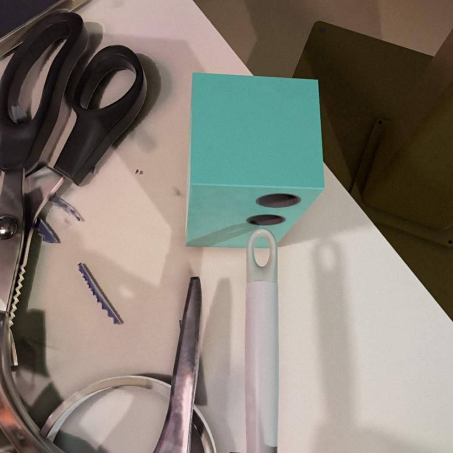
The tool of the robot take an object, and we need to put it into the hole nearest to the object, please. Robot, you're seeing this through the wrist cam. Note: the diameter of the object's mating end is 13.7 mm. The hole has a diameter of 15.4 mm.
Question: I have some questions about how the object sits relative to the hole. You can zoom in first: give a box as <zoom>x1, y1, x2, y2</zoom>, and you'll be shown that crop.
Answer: <zoom>150, 200, 330, 380</zoom>
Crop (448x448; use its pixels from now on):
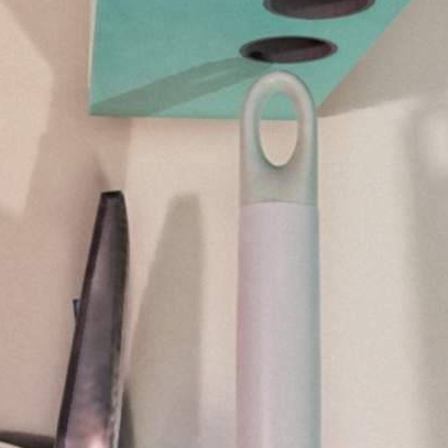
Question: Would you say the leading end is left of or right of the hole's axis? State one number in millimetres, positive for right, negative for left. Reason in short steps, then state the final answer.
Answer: Leading end at (278, 71), hole at (288, 50)
Gap along the axis ≈ 3.8 mm
Pushed straight in, it lands at (278, 51)
Its miss has a component of 10.3 px left
Scale that way ≈ 5.71 px/mm
Offset = 10.3 / 5.71 = 1.8 mm
=> -1.8
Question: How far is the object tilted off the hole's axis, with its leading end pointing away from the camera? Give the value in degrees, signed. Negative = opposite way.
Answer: +4
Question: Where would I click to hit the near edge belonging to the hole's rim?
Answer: (288, 37)
